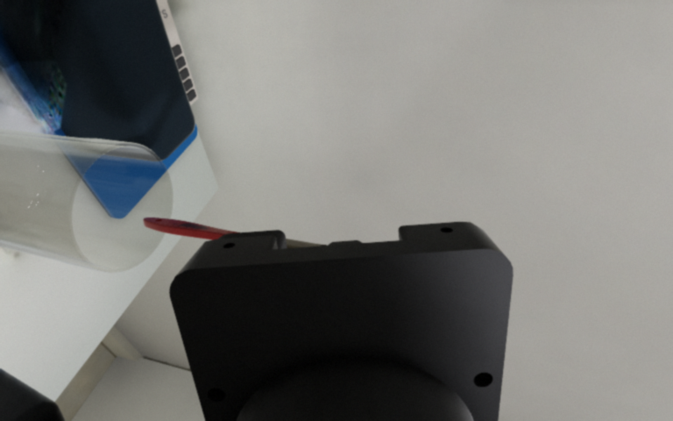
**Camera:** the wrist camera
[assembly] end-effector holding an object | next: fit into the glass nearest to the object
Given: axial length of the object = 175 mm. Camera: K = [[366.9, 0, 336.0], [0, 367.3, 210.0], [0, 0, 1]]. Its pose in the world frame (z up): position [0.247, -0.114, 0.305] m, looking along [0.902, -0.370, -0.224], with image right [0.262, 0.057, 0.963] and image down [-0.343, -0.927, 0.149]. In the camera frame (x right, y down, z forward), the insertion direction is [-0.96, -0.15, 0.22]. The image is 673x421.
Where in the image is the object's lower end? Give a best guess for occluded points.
[144, 221]
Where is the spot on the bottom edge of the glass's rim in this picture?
[115, 269]
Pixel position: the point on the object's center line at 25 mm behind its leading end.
[170, 226]
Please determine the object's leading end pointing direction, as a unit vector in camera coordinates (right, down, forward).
[-0.88, -0.10, 0.46]
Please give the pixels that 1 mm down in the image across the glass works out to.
1.6
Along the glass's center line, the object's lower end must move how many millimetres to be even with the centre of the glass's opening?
5 mm
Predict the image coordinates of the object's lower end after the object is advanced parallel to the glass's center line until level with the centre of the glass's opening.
[138, 220]
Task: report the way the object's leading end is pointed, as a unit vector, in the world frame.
[0.21, -0.12, -0.97]
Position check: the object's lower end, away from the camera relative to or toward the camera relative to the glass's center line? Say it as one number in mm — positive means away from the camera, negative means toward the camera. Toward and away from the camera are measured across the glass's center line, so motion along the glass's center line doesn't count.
10
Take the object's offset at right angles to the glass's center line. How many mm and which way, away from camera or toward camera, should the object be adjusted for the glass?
10 mm toward the camera.
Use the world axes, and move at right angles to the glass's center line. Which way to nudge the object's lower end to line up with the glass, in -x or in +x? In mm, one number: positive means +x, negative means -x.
-6
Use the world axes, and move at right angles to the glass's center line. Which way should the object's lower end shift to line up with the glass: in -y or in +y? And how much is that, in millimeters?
+y, 11 mm
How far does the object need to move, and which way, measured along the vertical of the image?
7 mm toward the top
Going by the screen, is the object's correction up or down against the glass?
The correction is up on the screen.
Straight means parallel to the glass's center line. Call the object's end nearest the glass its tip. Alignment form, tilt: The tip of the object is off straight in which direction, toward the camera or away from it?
The tip is off straight by 14.4° away from the camera.
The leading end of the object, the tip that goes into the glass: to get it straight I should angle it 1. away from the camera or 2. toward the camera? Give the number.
2
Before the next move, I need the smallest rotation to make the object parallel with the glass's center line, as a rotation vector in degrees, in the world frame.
[7, 12, 0]
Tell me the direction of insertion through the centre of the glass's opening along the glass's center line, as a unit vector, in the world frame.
[0.00, 0.00, -1.00]
